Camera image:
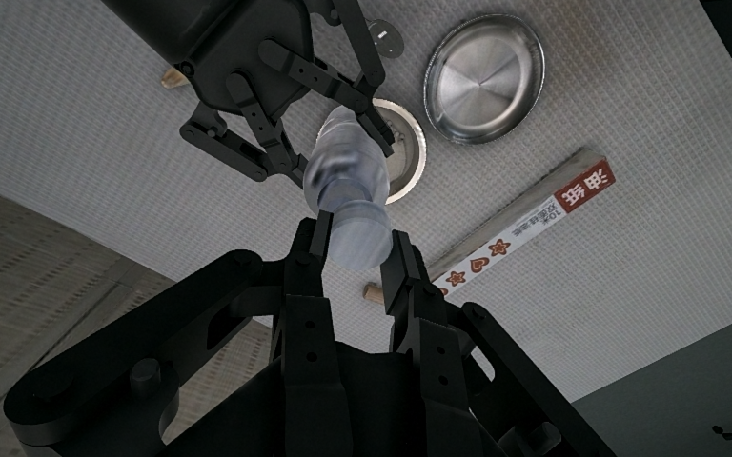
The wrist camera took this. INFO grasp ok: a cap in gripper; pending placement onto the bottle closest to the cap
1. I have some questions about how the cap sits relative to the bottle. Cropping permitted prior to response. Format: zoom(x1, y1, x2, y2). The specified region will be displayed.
zoom(290, 150, 430, 290)
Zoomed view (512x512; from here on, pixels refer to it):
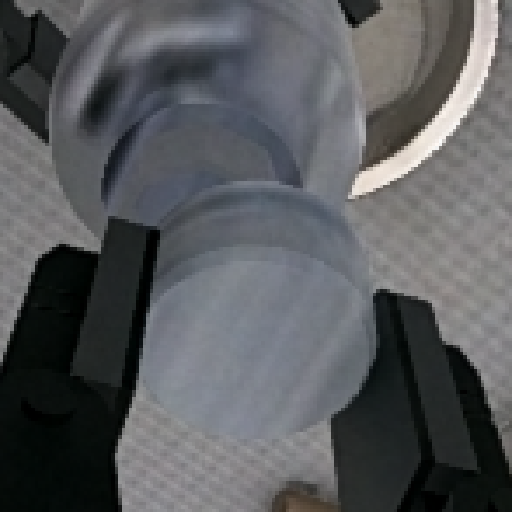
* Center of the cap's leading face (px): [255, 278]
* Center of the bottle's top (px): [198, 238]
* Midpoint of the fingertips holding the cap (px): [249, 342]
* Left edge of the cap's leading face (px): [141, 272]
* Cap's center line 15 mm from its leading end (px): [253, 347]
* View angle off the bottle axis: 30°
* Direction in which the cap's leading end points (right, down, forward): [0.00, -0.59, 0.81]
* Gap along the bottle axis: 11.2 mm
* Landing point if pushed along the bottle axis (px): [255, 238]
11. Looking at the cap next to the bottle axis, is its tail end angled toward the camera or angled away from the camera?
Away
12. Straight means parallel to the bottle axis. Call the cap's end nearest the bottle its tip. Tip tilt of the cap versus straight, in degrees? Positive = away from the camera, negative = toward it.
-4°
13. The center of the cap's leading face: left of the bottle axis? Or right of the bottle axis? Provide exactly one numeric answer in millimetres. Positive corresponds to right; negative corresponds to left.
+8.4
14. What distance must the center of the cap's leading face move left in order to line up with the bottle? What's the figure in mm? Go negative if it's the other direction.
+8.4
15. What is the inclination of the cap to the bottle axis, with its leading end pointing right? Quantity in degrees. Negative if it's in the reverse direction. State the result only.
0
